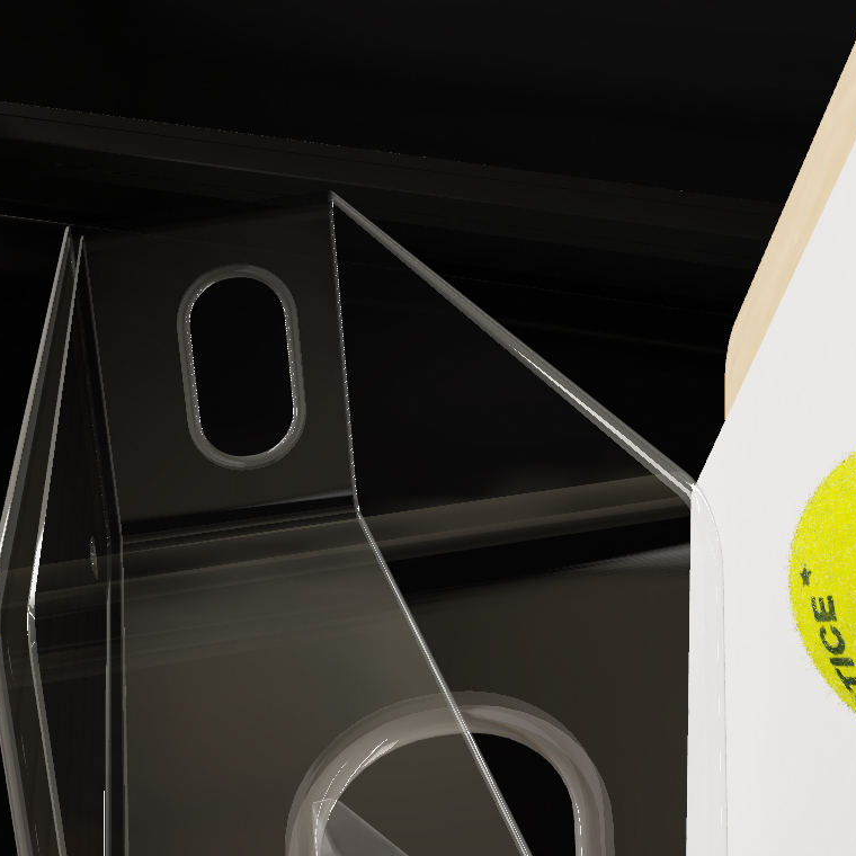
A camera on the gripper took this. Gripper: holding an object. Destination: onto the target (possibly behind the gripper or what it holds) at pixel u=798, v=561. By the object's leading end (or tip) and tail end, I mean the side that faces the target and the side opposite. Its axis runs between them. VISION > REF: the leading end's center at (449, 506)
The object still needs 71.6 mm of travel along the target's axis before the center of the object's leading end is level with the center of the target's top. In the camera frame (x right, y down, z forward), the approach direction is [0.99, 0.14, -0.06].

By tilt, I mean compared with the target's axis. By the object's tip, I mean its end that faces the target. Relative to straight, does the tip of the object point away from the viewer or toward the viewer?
away

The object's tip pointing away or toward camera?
away

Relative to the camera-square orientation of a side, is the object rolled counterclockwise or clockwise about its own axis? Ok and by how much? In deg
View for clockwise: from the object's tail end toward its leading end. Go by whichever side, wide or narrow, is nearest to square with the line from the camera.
Clockwise, 22°

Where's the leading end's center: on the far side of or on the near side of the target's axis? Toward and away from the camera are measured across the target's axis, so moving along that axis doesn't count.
Near side

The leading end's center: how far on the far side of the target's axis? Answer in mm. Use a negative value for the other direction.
-8.5

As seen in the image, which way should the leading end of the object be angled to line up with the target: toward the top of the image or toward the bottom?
bottom

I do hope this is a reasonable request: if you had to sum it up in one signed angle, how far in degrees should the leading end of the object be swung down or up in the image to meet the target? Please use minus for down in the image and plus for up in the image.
-16°
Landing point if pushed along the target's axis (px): (810, 561)
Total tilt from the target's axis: 20°
